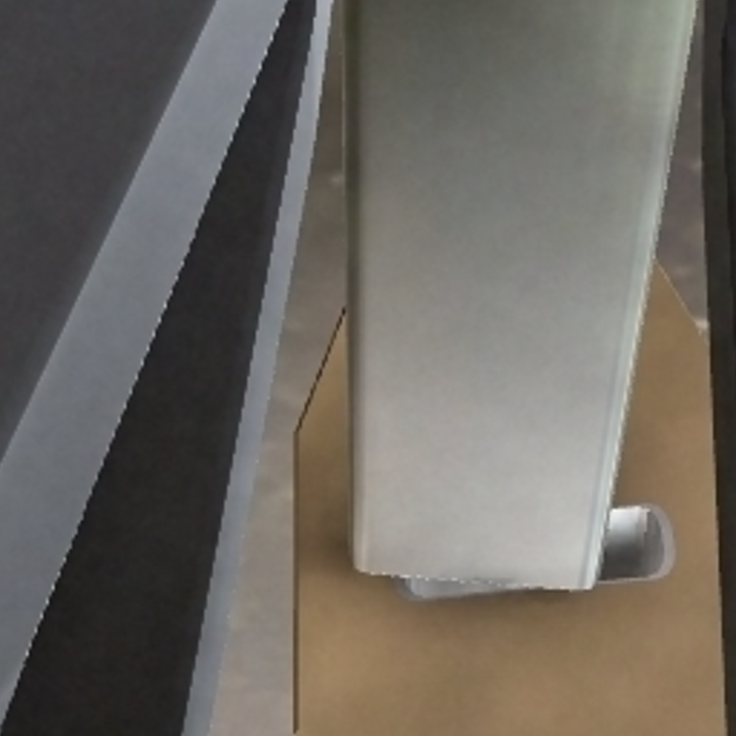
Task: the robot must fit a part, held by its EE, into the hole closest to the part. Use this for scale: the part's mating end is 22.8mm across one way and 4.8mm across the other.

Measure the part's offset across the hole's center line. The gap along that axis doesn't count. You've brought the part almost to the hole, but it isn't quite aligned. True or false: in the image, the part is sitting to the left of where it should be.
True
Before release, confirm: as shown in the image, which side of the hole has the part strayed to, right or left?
Left
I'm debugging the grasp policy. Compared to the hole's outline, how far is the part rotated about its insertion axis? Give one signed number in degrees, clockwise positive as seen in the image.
9°
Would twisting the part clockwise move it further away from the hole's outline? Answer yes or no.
Yes
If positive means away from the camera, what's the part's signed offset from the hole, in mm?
-1.9 mm
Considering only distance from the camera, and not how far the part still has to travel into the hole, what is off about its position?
It is too close to the camera
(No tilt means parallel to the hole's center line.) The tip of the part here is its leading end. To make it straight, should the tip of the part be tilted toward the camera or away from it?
The tip should be tilted 4° toward the camera.
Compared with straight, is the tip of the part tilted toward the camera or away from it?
The tip is tilted 4° away from the camera.
